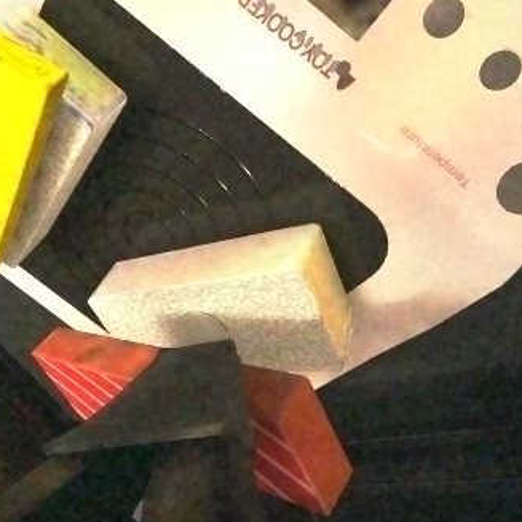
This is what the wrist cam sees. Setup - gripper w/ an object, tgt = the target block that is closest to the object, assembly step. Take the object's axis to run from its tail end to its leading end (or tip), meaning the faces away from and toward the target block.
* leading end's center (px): (180, 384)
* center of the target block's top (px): (203, 334)
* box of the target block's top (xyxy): [92, 273, 335, 374]
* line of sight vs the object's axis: 67 degrees
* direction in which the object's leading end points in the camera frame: [0.59, -0.63, 0.49]
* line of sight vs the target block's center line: 51 degrees
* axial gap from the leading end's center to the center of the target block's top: 36 mm
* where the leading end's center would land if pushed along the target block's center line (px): (233, 280)
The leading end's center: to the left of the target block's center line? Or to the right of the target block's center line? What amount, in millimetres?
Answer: 1 mm right
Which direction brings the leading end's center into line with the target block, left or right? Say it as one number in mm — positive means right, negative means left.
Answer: -1
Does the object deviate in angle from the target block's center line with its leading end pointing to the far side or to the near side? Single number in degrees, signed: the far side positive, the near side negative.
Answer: -10
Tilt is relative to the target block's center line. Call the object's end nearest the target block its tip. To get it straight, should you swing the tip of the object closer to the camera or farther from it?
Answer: farther
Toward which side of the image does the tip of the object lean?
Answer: Right
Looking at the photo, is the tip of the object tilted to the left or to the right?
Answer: To the right.
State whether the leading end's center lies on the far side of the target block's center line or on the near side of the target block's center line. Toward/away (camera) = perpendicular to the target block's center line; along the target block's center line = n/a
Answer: near side
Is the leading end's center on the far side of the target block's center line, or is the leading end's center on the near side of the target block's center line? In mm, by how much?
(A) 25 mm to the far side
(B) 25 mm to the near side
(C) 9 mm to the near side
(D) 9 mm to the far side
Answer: B
